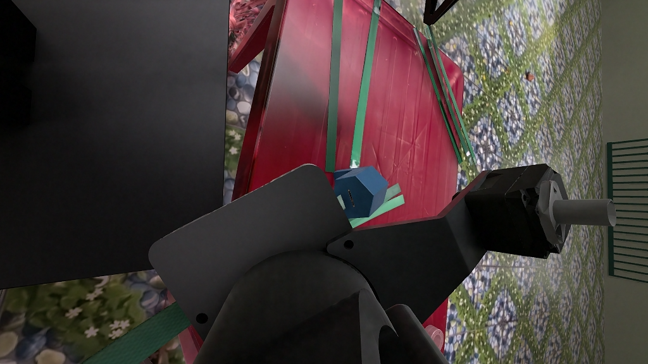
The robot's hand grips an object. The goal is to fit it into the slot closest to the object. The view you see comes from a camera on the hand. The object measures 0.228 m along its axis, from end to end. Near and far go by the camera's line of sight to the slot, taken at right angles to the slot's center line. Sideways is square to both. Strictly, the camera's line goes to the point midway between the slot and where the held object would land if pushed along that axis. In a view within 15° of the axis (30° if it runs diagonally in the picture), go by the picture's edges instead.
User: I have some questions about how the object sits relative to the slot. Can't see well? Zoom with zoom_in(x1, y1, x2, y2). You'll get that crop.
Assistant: zoom_in(300, 160, 400, 260)
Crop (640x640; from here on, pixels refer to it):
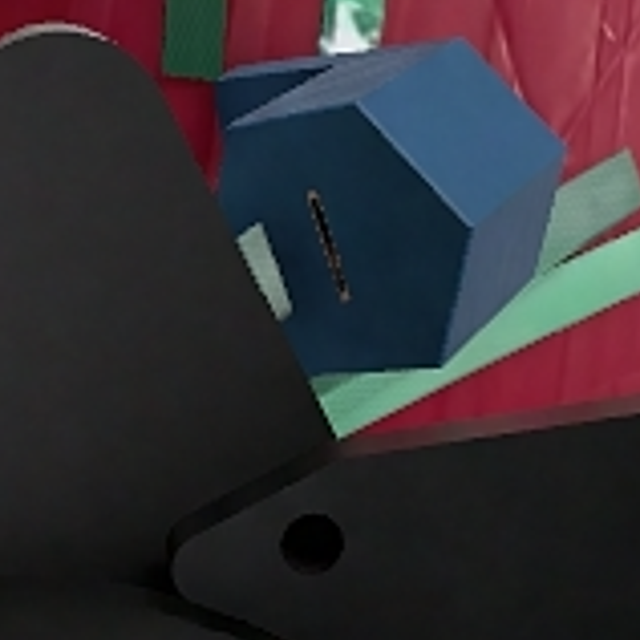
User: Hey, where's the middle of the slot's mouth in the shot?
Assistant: (329,246)
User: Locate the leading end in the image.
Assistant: (276,266)
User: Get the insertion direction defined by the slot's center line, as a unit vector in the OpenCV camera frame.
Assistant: [0.58, -0.31, 0.75]
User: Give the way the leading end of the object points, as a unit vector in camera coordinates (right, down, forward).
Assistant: [0.59, -0.30, 0.75]
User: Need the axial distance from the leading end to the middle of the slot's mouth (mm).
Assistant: 10.6
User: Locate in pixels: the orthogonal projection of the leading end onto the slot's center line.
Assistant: (297,270)
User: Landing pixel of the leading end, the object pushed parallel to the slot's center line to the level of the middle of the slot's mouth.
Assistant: (309,243)
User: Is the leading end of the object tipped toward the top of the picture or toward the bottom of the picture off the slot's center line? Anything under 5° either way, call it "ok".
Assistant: ok
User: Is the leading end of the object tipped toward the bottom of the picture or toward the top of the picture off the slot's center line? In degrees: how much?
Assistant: 1° down
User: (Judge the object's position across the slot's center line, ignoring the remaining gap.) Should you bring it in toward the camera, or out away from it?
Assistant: In toward the camera
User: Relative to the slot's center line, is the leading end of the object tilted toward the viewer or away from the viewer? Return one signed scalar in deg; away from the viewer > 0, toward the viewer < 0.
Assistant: 0
